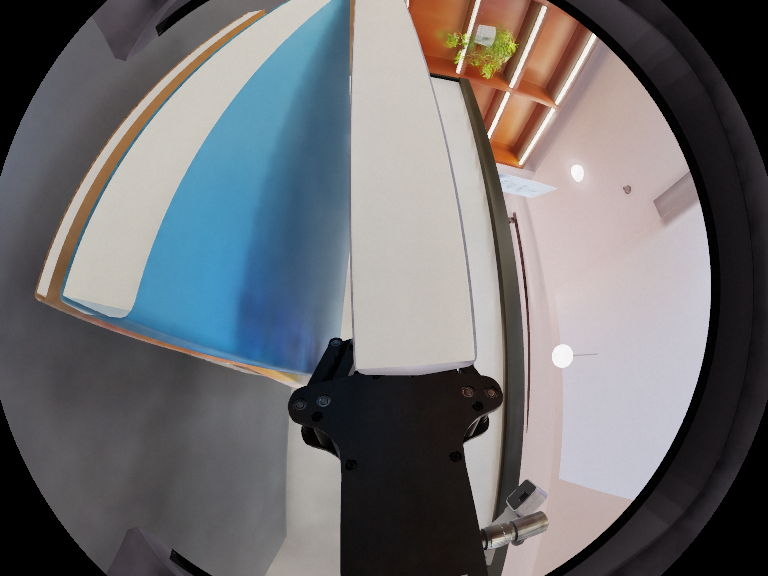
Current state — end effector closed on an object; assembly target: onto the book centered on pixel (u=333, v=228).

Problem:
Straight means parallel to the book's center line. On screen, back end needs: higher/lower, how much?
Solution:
Lower, 7°
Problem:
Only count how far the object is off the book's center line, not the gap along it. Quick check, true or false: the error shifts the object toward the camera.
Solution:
False
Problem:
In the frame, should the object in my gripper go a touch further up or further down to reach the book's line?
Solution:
down
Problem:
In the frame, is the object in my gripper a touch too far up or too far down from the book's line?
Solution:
up
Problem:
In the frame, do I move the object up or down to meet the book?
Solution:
down
